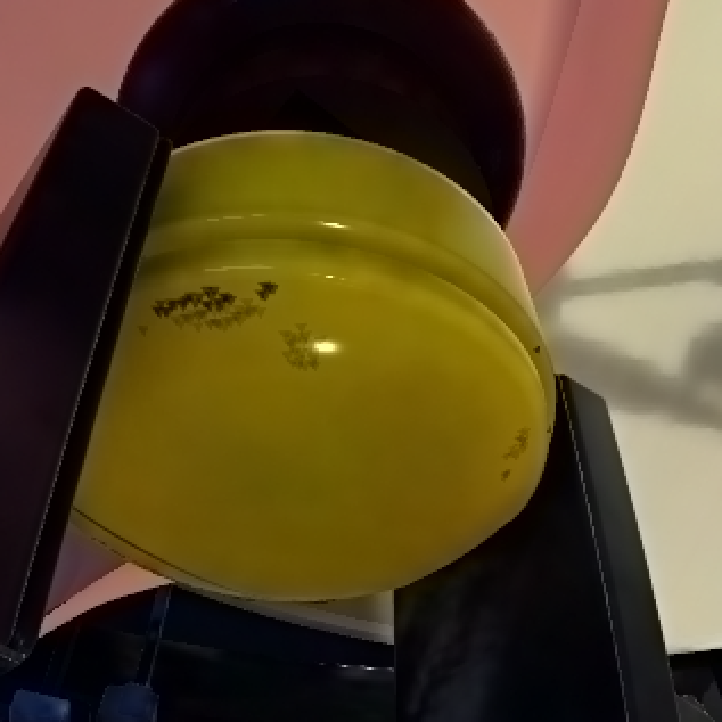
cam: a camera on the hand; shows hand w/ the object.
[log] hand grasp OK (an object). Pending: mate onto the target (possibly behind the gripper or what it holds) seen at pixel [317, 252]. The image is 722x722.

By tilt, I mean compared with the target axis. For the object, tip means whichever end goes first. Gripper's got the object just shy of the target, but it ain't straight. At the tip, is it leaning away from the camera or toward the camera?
Toward
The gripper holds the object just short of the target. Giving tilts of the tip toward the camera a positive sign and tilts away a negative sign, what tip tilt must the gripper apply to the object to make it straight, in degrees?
-13°
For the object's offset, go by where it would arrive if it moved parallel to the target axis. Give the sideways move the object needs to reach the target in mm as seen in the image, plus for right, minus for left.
+2.1 mm
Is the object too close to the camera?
No.
